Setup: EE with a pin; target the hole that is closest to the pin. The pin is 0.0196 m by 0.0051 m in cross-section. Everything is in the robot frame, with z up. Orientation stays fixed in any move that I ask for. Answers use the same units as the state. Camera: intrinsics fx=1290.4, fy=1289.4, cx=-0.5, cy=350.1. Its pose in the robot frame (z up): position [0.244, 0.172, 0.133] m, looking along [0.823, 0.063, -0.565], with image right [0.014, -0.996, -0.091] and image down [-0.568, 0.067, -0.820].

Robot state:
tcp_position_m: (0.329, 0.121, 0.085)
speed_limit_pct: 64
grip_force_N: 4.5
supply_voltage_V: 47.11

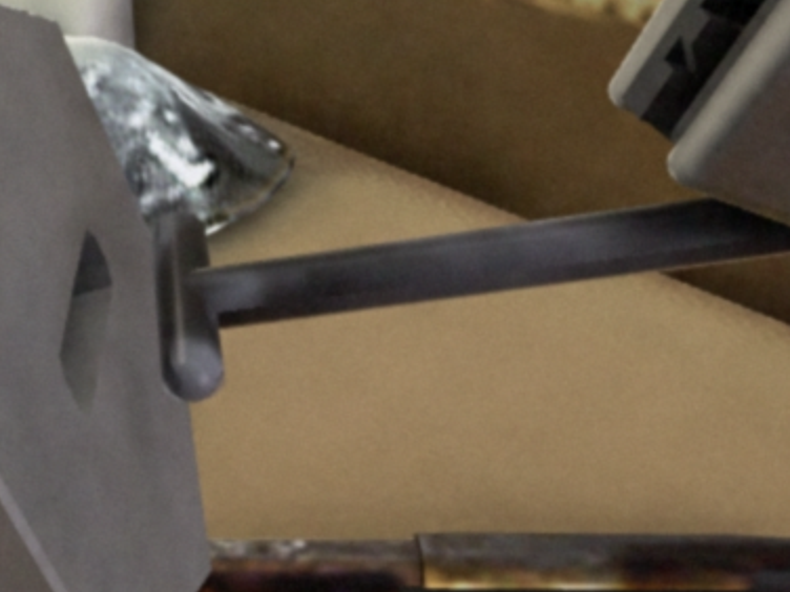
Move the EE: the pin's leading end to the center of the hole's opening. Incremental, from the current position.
(0.004, 0.005, -0.003)
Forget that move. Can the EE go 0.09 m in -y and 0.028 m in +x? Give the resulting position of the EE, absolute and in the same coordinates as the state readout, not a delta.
(0.357, 0.031, 0.085)
